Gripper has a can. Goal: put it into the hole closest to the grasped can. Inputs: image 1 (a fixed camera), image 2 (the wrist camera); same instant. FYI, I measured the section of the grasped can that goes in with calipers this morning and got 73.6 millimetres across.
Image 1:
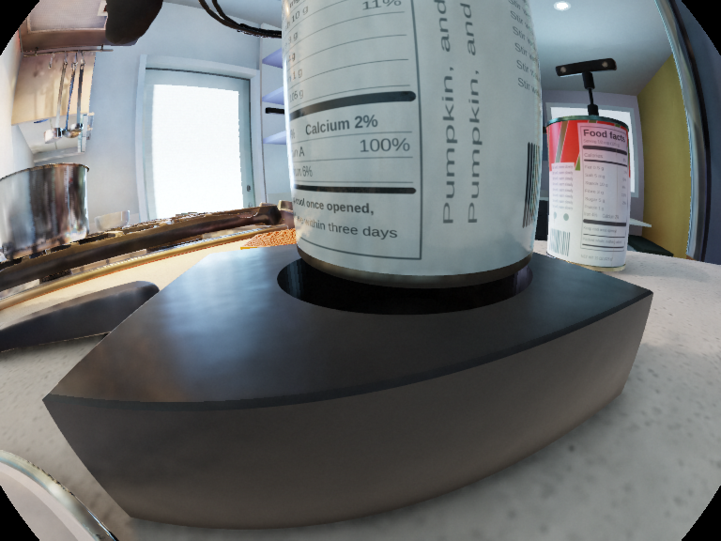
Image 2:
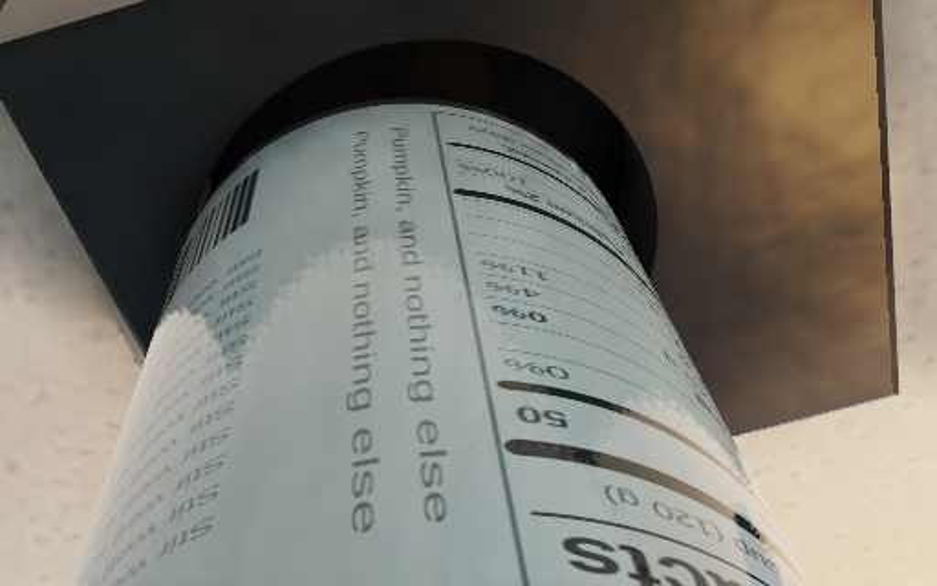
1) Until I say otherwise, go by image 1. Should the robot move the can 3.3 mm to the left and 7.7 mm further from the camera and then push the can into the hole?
Not yet. That move goes the wrong way. Tilt the can's back end 8° further from the camera, pivoting on its leading end. Shift the can 3.3 mm to the left and 7.7 mm nearer to the camera. Then guide it straight in.

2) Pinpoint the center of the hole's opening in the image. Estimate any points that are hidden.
(404, 263)

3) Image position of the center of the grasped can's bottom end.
(415, 236)

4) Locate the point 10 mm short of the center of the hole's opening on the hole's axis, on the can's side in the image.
(404, 229)

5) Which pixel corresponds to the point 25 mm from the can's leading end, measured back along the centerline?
(414, 156)

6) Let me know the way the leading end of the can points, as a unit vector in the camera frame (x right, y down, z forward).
[0.05, 0.92, 0.40]

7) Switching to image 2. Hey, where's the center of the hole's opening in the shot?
(431, 258)

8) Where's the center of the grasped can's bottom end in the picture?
(408, 320)

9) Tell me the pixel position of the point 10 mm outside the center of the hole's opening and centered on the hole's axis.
(435, 293)

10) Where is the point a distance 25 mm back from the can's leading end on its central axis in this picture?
(415, 404)

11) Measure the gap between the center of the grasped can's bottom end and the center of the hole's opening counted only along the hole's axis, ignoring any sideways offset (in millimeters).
6.7 mm

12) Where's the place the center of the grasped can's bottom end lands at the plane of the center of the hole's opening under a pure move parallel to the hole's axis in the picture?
(405, 296)

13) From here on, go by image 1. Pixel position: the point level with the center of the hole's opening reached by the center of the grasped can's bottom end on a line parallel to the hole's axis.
(415, 257)

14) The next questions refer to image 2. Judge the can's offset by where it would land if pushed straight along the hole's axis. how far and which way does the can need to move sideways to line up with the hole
4.8 mm right

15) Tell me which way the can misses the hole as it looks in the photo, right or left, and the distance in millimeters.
Left, 4.8 millimeters
